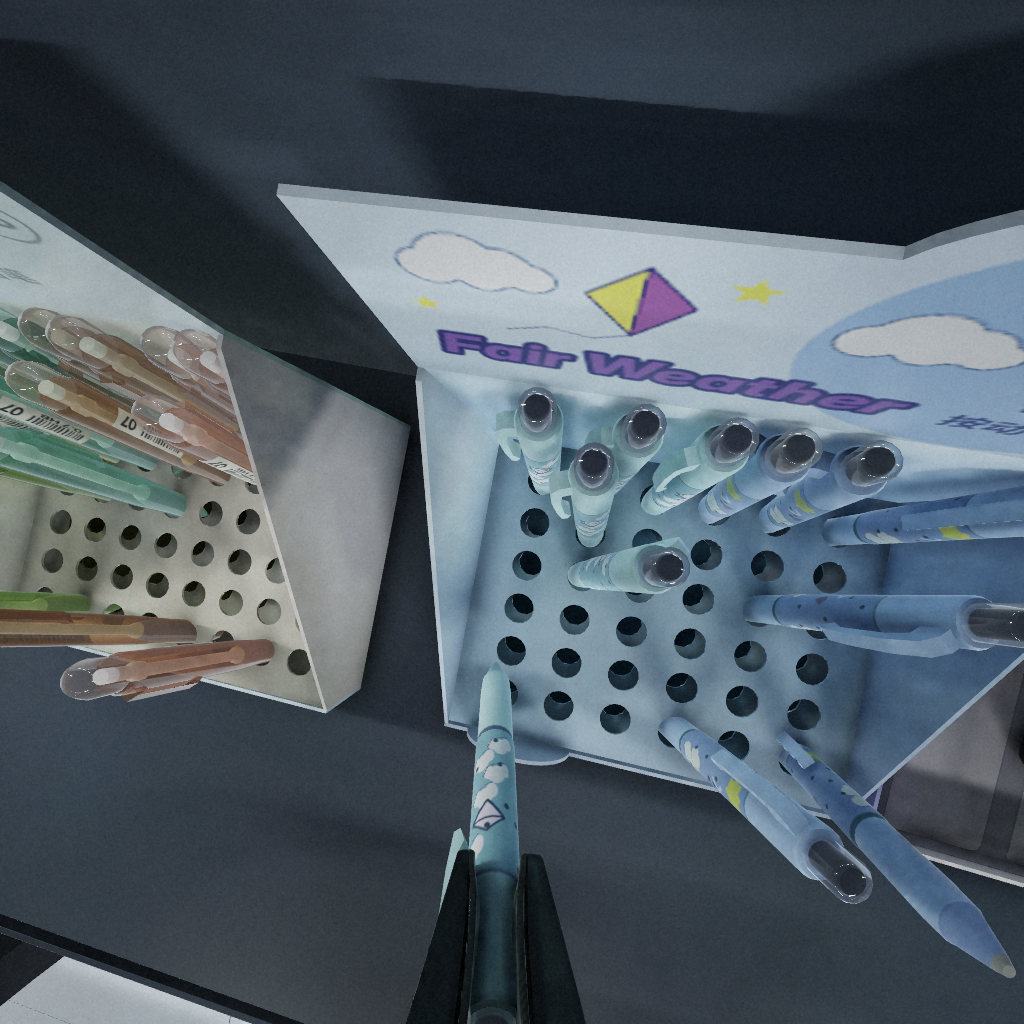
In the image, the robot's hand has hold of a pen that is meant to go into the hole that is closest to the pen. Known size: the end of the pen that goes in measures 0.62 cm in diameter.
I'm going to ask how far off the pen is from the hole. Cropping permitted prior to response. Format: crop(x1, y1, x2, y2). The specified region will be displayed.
crop(440, 590, 550, 700)
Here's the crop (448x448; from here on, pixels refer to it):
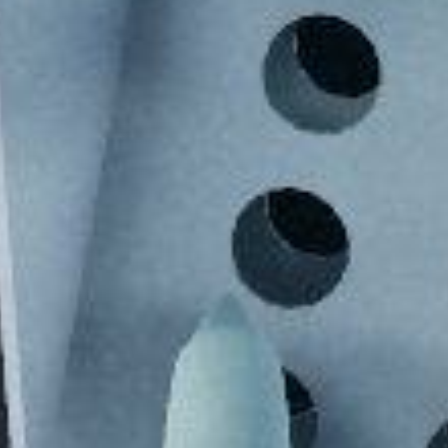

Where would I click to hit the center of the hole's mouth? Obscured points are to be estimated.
(289, 248)

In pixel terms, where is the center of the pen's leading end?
(229, 304)

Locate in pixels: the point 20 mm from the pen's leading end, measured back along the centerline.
(227, 410)

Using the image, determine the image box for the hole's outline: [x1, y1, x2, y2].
[230, 188, 349, 308]

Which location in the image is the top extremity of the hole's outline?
(289, 187)

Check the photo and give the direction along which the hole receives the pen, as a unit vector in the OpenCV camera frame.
[0.16, 0.02, 0.99]

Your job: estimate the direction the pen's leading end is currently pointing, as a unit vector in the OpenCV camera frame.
[-0.02, -0.19, 0.98]

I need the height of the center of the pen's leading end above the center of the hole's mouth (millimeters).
10.9 mm

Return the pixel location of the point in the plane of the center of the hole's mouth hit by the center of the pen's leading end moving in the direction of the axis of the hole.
(250, 277)

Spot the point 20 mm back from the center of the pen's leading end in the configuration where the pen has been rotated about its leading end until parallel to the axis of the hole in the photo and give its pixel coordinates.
(184, 362)

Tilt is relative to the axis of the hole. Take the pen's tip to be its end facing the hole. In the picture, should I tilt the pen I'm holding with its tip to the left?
No

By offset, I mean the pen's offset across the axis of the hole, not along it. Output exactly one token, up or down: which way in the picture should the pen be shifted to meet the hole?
up

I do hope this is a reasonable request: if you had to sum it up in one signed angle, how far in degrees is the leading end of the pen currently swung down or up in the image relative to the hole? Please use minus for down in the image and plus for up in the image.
+12°

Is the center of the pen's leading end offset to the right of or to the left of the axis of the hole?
Left

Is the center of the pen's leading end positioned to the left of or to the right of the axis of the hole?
Left
